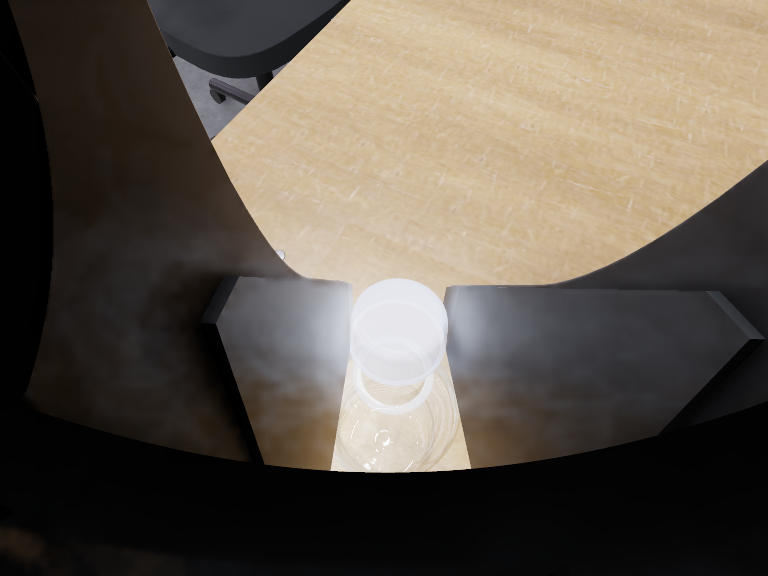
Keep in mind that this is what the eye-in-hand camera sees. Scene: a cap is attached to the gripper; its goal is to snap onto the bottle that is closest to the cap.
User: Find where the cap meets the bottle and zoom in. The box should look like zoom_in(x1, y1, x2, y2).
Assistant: zoom_in(310, 250, 540, 480)
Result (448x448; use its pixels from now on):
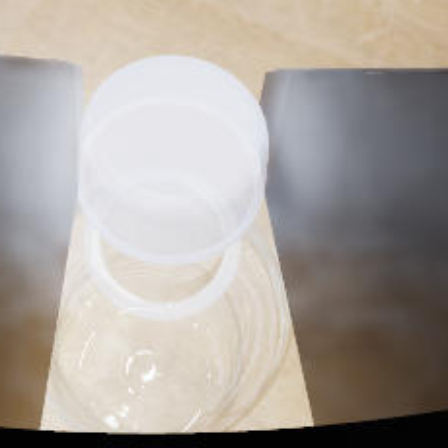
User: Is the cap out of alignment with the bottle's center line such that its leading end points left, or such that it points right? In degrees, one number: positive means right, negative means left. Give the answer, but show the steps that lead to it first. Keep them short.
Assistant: Leading end at (168, 175)
10 mm back along its center line: (173, 141)
If it were straight, that would be at (172, 148)
The difference has a component of 0.2 px right
At about 7.27 px/mm, that's 0.2 / 7.27 = 0.0 mm
Its back end leans asin(0.0 / 10) = 0° that way
Final answer: 0
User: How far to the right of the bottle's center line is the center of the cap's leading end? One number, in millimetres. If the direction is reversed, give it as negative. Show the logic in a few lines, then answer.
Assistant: Leading end at (168, 175), bottle at (162, 238)
Gap along the axis ≈ 34.0 mm
Pushed straight on, it lands at (159, 240)
Its miss has a component of 2.4 px left
Scale that way ≈ 5.39 px/mm
Offset = 2.4 / 5.39 = 0.4 mm
Final answer: -0.4
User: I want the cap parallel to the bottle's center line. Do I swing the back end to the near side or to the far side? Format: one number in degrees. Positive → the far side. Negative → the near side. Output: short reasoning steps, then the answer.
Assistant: If it were straight, the cap would be seen about 21° from end-on
It's seen about 27° from end-on
Its back end leans 27 - 21 = 6° to the far side, so its leading end points to the near side
Final answer: -6
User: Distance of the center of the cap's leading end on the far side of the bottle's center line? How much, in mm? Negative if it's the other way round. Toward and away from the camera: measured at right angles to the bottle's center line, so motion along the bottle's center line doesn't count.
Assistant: -0.5
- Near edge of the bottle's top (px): (151, 320)
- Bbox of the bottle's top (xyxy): [83, 164, 241, 320]
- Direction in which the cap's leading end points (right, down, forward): [-0.04, 0.56, 0.83]
